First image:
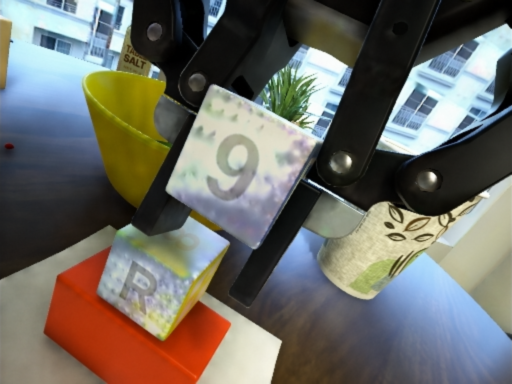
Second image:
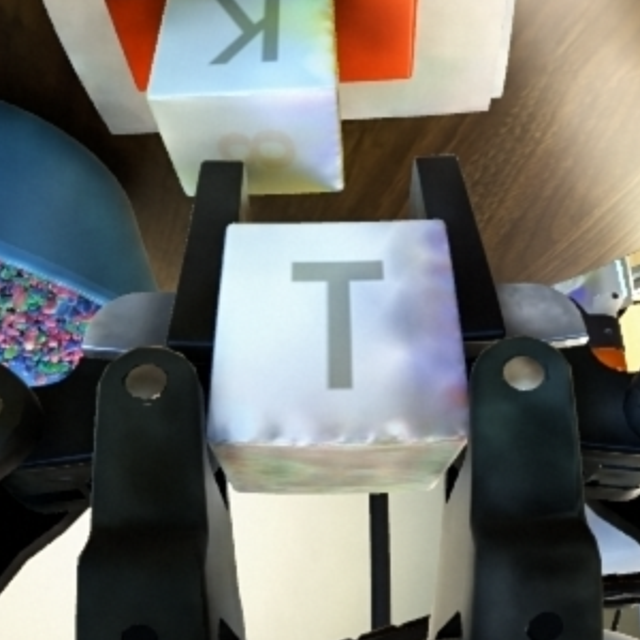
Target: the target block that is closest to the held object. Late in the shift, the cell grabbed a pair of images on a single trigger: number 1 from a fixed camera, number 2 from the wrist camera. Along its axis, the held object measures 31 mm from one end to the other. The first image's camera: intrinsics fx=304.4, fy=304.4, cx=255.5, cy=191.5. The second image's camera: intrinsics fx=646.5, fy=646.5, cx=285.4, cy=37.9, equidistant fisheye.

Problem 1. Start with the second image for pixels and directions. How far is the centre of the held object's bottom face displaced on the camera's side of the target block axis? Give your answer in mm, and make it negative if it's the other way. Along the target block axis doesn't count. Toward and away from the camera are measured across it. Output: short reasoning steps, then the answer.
The second image: leading end at [334, 275], target block at [252, 151]
The first image: leading end at [229, 209], target block at [179, 236]
Let g be the gap along the axis, d the offset away from the second image's camera, and s the offset to the right in the second image
s ≈ 13.1 mm
In the second image it looks 18.2 mm out along the axis: 0.82 g + 0.58 d - 0.04 s = 18.2
In the first image it looks 12.5 mm out along the axis: 0.81 g - 0.52 d - 0.25 s = 12.5
Solving: g = 21.1 mm, d = 2.5 mm
So: -2.5
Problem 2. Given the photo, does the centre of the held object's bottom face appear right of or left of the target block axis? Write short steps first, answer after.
Leading end at [334, 275], target block at [252, 151]
Gap along the axis ≈ 21.1 mm
Pushed straight on, it lands at [331, 161]
Its miss has a component of 78.9 px right
Scale that way ≈ 6.01 px/mm
Offset = 78.9 / 6.01 = 13.1 mm
So: Right
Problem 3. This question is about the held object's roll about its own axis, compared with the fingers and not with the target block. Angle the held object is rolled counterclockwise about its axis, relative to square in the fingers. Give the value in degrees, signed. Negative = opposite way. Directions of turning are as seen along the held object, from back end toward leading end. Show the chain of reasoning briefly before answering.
Across its leading end, its midline runs from [235, 275] to [431, 272]
Square in the fingers, that would run from [236, 275] to [431, 271]
So it's rolled about 1° clockwise
So: -1
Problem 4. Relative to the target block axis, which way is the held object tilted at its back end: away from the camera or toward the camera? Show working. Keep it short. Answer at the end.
Leading end at [334, 275]
30 mm back along its center line: [336, 468]
If it were straight, that would be at [337, 473]
The difference has a component of 3.6 px toward the camera
At about 1.06 px/mm, that's 3.6 / 1.06 = 3.4 mm
Its back end leans asin(3.4 / 30) = 7° that way, so its leading end points away from the camera
So: Toward
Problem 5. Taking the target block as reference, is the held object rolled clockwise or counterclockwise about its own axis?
Clockwise
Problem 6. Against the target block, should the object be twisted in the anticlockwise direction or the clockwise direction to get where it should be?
anticlockwise
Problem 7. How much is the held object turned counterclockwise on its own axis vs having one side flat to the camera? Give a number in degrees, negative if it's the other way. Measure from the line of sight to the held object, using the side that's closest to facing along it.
-2
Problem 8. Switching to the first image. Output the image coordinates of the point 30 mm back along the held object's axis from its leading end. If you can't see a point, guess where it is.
[276, 119]
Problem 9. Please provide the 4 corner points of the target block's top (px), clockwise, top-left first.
[115, 229], [169, 202], [232, 241], [193, 282]
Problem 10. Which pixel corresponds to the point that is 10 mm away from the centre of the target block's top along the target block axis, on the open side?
[189, 213]
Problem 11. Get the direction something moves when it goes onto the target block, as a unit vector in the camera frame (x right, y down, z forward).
[-0.42, 0.82, 0.38]
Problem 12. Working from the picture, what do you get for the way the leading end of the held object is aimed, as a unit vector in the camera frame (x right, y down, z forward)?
[-0.45, 0.85, 0.27]
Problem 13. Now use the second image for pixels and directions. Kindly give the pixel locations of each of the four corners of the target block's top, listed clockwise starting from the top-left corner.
[143, 97], [338, 88], [344, 193], [185, 198]
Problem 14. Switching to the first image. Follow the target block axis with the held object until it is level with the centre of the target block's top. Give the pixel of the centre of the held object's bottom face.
[204, 261]
